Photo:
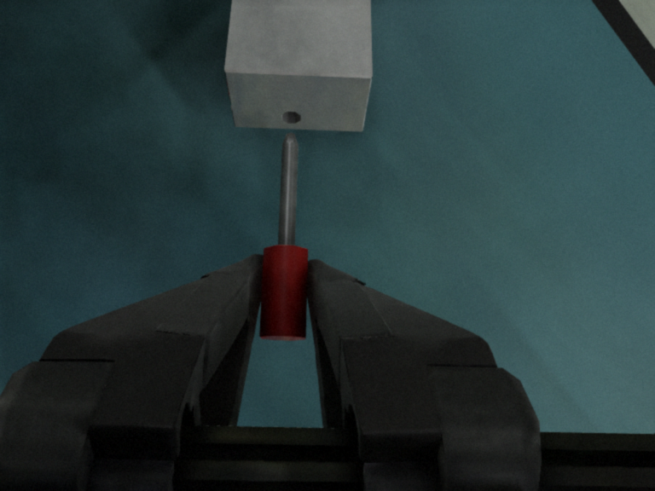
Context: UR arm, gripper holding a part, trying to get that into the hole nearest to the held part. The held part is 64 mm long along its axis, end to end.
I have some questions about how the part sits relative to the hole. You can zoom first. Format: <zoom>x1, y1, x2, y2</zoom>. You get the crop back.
<zoom>210, 50, 410, 250</zoom>
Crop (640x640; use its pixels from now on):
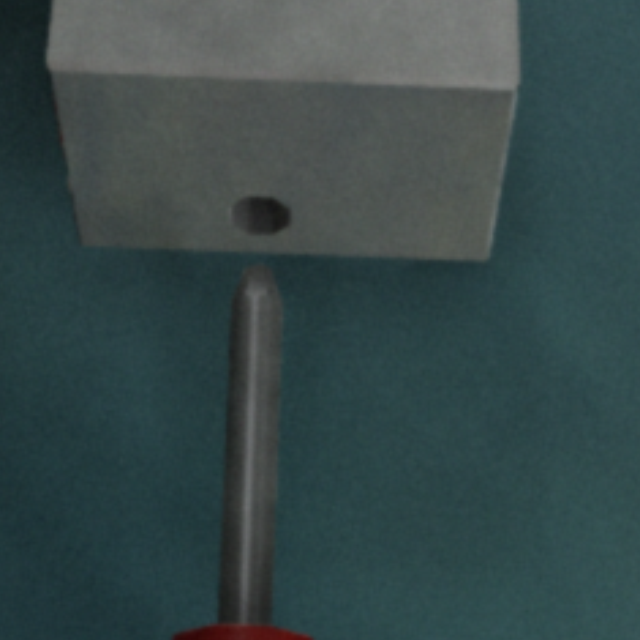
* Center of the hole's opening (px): (259, 216)
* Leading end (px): (258, 268)
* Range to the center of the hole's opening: 19.0 cm
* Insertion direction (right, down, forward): [0.01, -0.92, 0.40]
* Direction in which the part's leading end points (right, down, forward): [0.02, -0.97, 0.26]
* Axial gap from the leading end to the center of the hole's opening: 11.4 mm
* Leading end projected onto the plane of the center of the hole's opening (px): (262, 174)
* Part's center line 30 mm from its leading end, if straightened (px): (245, 542)
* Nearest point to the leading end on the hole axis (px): (255, 308)

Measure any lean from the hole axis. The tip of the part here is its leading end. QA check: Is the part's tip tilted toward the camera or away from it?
The tip is tilted 8° toward the camera.

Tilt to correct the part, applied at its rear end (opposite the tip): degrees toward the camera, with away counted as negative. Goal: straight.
8°

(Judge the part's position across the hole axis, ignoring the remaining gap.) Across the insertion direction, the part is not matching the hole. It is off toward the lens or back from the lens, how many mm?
Toward the lens, 6.9 mm.

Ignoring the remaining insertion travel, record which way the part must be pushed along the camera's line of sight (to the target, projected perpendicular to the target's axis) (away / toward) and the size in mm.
Away, 6.9 mm
